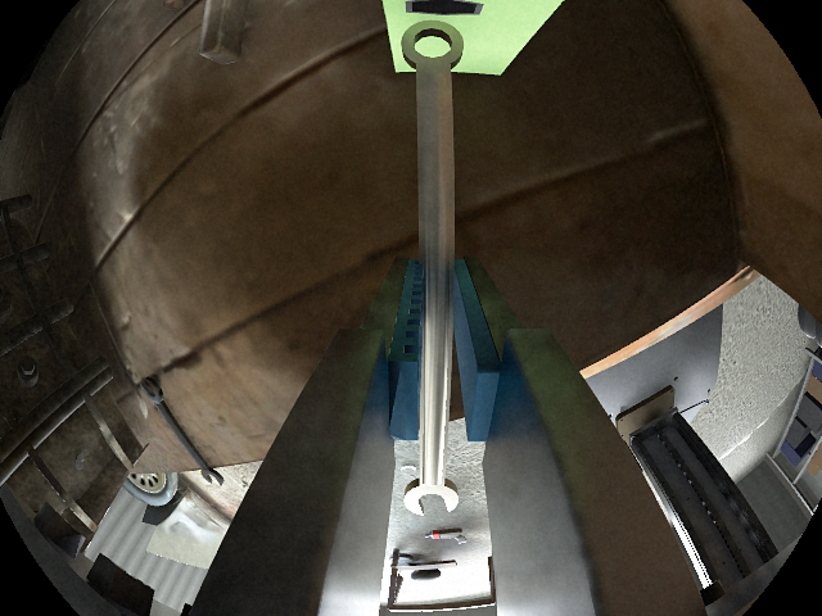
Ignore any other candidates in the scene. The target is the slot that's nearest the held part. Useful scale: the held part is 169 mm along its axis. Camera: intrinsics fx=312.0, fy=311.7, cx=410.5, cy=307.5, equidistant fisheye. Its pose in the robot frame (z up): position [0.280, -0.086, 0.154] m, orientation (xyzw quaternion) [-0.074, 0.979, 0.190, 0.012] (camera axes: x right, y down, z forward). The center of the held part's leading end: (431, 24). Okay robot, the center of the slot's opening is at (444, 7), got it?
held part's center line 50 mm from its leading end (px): (435, 186)
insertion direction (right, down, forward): [-0.03, -0.93, -0.37]
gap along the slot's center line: 10 mm

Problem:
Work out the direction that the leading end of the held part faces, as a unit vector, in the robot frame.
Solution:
[0.16, -0.98, -0.10]

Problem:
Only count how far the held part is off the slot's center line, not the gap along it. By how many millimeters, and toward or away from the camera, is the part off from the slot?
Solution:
6 mm toward the camera.

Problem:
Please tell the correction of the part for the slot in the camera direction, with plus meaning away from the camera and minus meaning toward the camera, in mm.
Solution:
+6 mm

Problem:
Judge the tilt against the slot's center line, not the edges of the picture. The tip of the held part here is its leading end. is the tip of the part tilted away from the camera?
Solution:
yes

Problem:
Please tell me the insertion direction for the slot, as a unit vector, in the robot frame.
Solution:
[0.17, -0.99, 0.00]

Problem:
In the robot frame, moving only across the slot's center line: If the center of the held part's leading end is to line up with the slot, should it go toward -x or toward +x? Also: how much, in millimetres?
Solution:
-x, 4 mm
